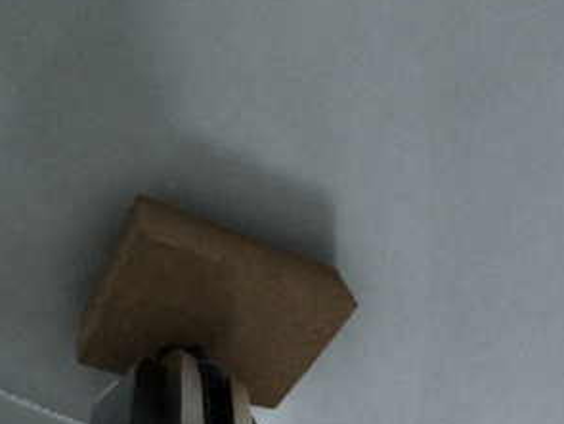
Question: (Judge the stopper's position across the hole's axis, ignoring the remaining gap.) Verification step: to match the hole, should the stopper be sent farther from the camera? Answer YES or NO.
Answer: YES
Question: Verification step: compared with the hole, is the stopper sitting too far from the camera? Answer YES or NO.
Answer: NO
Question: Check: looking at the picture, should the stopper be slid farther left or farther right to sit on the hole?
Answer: Farther left
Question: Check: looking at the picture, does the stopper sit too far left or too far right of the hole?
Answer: Too far right
